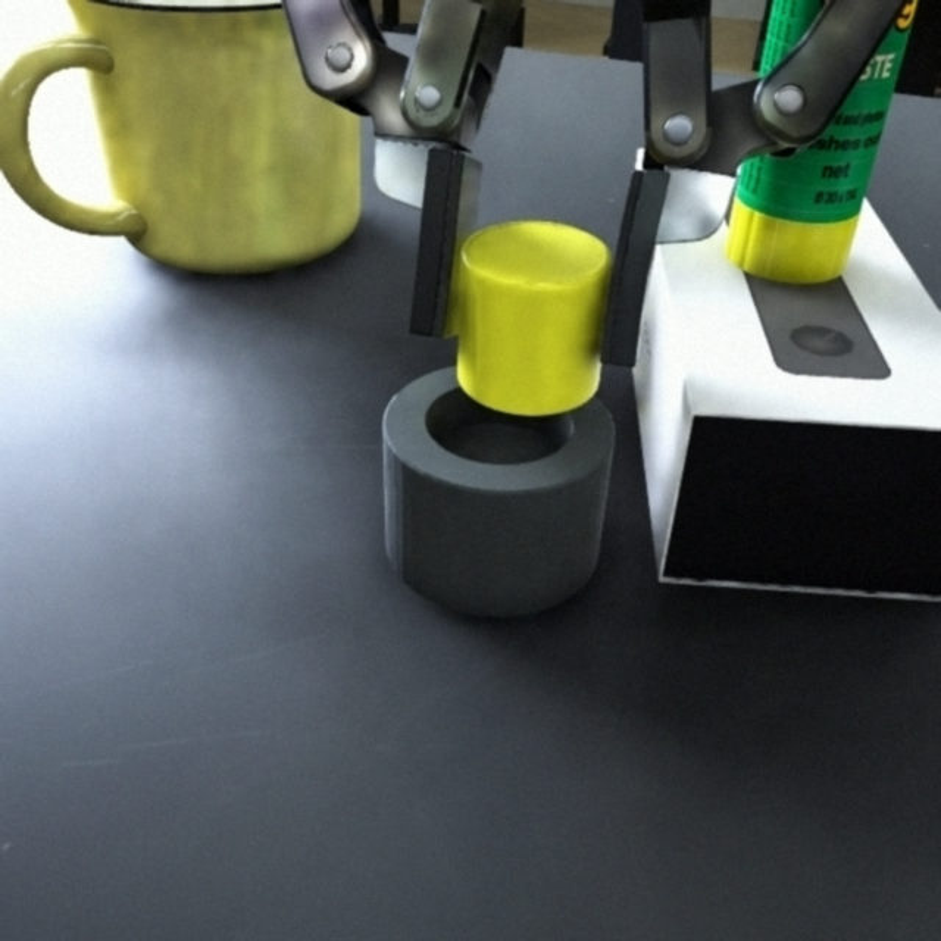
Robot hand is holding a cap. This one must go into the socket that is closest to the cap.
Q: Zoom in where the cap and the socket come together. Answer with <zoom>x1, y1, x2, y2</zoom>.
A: <zoom>320, 110, 710, 500</zoom>
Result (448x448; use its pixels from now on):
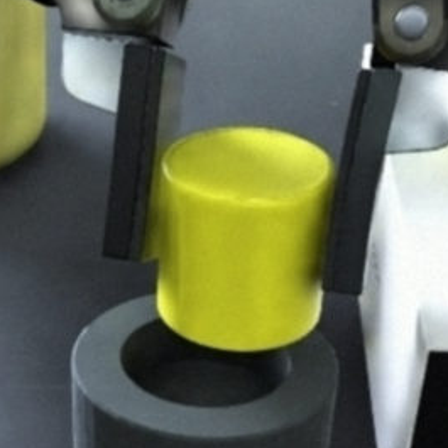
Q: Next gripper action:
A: Shift the cap 5.5 mm to the left and 7.7 mm nearer to the camera. Then guide it straight in.
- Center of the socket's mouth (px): (205, 356)
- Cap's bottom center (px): (238, 305)
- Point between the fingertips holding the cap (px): (236, 277)
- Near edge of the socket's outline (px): (201, 407)
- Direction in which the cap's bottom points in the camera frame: [-0.02, 0.79, 0.61]
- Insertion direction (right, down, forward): [-0.03, 0.80, 0.60]
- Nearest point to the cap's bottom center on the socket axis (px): (207, 325)
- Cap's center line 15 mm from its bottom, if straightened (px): (244, 233)
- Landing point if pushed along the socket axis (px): (236, 336)
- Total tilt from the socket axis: 1°
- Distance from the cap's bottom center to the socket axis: 9.5 mm
